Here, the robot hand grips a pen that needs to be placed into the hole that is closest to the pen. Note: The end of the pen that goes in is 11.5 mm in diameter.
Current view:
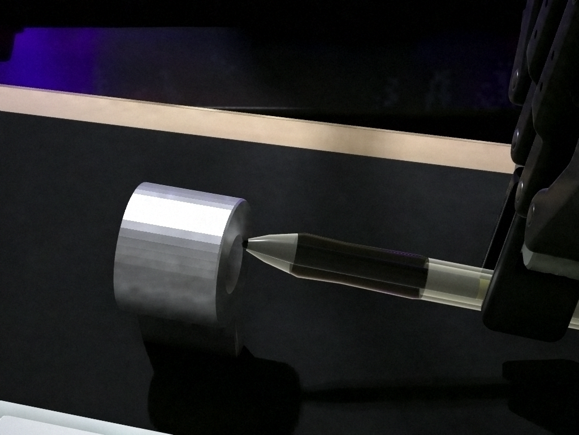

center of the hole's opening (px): [234, 264]
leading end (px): [241, 243]
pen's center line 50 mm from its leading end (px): [433, 280]
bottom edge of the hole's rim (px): [229, 294]
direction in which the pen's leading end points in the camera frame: [-0.98, -0.19, -0.09]
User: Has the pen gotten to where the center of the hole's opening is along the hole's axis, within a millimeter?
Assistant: yes
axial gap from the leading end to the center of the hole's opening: 0.3 mm
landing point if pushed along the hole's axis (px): [240, 243]
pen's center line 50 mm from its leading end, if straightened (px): [434, 277]
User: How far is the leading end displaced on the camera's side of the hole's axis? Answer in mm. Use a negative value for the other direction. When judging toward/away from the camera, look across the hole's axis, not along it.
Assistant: -2.5
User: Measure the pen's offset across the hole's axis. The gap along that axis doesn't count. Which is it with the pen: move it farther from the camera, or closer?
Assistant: Move it closer to the camera, 2.5 mm.
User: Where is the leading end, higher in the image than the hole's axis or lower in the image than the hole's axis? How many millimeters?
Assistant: higher, 5.3 mm
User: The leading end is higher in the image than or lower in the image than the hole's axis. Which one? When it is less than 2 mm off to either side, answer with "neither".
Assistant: higher
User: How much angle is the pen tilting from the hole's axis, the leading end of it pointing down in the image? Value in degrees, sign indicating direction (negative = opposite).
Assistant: -1
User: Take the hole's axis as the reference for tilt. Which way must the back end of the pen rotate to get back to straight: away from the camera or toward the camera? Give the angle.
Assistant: Toward the camera, 17°
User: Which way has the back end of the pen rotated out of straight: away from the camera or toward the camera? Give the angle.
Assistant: Away from the camera, 17°
